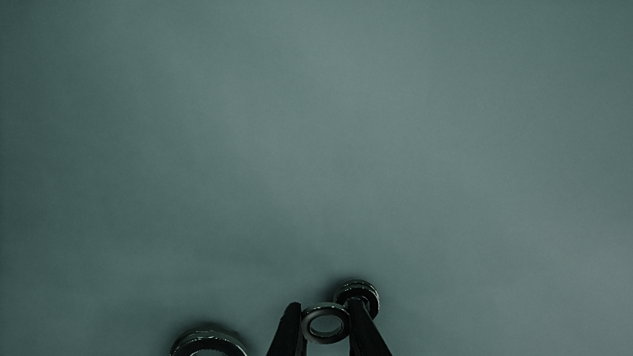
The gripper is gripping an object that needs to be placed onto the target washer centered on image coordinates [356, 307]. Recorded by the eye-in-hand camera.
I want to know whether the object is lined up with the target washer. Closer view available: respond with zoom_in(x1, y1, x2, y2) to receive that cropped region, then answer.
zoom_in(210, 186, 380, 356)
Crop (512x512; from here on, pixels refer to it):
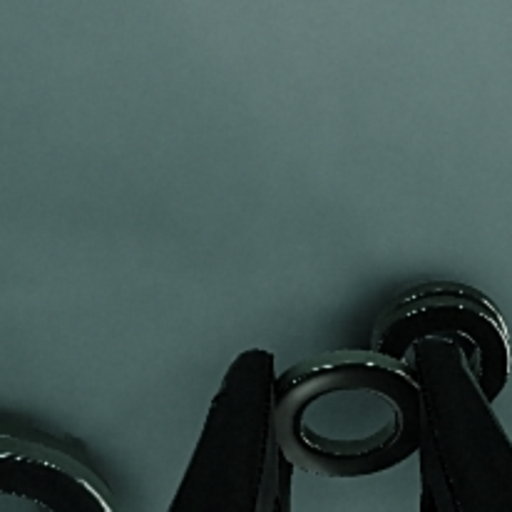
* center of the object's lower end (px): (347, 408)
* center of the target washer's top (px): (442, 365)
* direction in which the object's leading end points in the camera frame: [-0.03, -0.41, 0.91]
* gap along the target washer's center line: 16.3 mm
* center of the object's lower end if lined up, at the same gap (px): (464, 463)
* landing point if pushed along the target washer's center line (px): (341, 317)
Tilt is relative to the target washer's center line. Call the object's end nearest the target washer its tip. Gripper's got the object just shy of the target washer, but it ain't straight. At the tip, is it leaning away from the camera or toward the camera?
Toward
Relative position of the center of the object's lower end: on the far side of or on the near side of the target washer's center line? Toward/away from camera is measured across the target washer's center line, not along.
near side
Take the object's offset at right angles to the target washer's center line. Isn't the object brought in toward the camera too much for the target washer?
Yes
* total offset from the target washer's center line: 16.1 mm
